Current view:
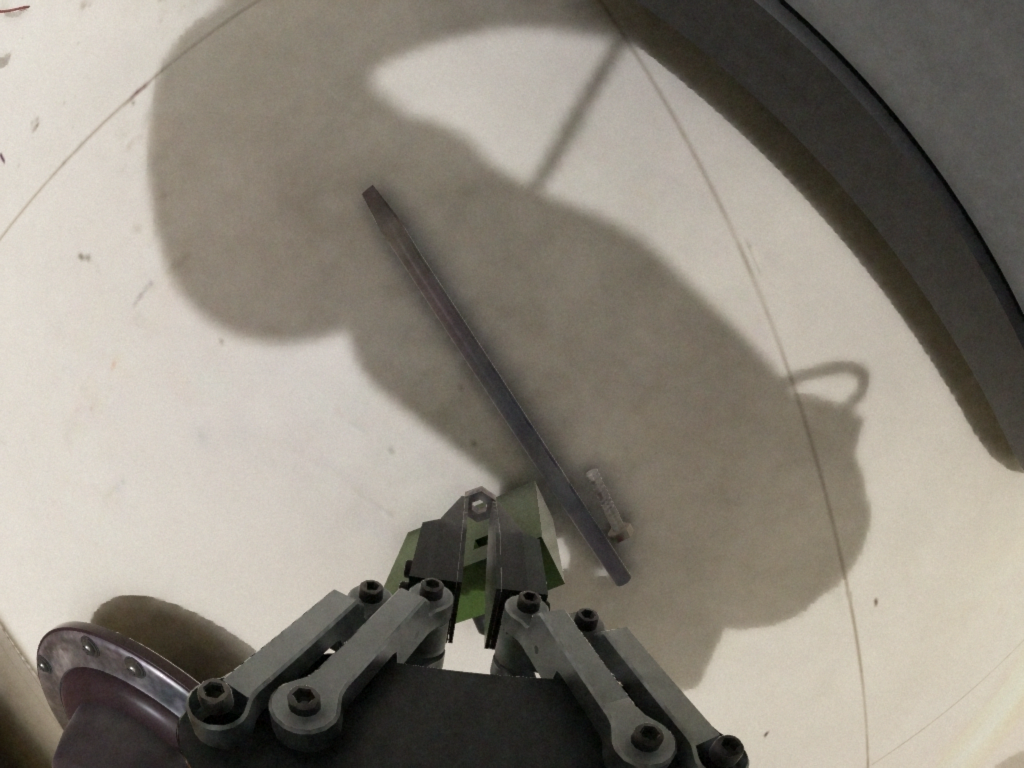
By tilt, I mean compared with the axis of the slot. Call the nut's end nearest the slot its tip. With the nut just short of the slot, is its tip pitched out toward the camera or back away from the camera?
Back away from the camera
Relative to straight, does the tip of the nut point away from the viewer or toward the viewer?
away
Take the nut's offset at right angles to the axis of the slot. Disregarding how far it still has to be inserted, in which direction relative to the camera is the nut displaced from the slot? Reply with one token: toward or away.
toward
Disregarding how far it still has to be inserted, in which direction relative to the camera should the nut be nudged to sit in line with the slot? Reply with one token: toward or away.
away
